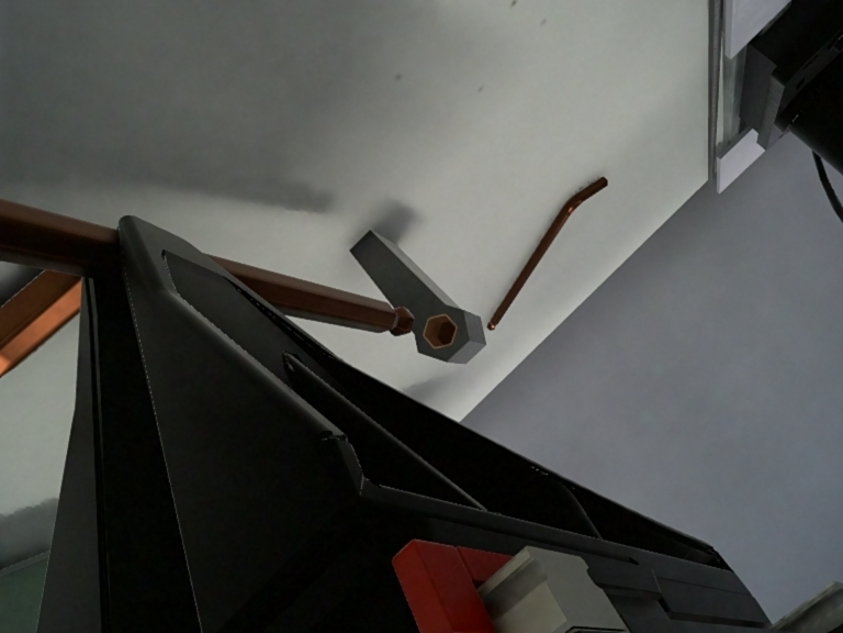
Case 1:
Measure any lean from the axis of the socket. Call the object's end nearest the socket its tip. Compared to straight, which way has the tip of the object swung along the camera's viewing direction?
Toward the camera
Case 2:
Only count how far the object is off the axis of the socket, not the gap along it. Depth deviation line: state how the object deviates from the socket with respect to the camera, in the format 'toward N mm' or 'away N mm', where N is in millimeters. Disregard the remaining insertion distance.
away 3.4 mm
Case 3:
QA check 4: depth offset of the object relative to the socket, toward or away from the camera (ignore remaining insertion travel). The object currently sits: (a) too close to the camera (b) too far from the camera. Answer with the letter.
b
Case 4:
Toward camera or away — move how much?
3.4 mm toward the camera.
